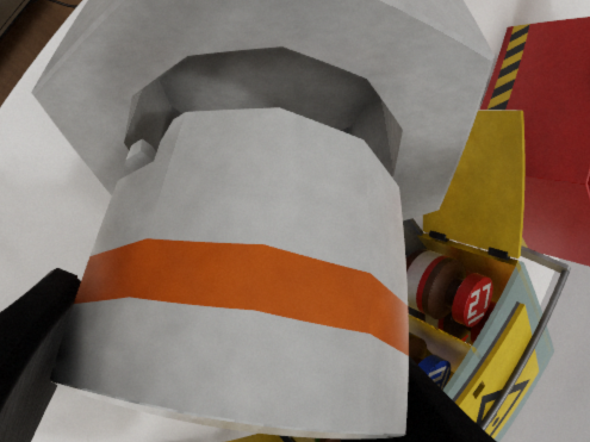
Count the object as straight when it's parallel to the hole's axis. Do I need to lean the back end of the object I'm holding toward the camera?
No.
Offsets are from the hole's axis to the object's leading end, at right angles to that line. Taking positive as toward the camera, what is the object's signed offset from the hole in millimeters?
-5.3 mm
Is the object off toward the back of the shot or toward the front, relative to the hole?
Toward the back
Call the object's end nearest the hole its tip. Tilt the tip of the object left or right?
Left
